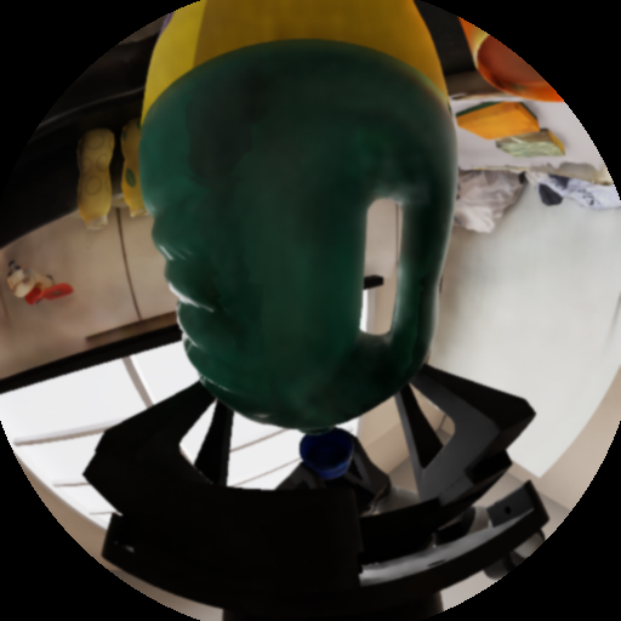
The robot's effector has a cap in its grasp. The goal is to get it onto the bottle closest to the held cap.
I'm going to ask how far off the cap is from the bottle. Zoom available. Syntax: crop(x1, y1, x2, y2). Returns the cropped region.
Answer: crop(280, 370, 410, 500)
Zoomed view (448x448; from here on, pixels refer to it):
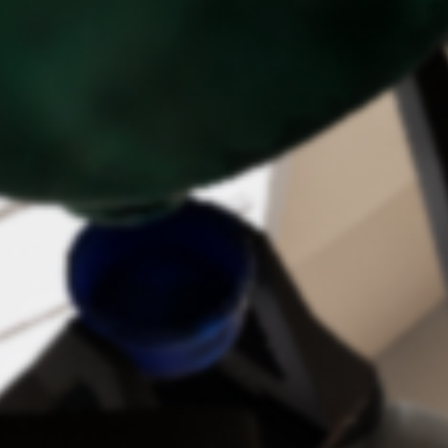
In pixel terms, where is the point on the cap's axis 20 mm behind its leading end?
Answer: [162, 312]
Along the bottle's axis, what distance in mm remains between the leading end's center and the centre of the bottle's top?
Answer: 23 mm
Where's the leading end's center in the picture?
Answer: [157, 260]
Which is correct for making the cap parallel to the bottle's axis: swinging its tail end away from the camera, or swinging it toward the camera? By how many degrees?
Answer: 0°
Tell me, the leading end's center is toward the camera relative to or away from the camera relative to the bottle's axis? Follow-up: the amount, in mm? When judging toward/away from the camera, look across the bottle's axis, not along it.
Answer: Toward, 5 mm
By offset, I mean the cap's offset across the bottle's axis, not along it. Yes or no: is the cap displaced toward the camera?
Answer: Yes
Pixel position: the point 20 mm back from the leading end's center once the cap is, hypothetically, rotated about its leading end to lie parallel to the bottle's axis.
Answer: [158, 312]
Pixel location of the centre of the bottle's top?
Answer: [120, 164]
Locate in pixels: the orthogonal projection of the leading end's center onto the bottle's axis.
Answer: [126, 241]
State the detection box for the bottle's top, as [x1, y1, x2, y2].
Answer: [38, 108, 202, 228]
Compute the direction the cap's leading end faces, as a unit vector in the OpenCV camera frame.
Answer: [-0.10, -0.92, -0.37]
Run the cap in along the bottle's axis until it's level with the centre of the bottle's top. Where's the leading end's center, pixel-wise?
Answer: [155, 184]
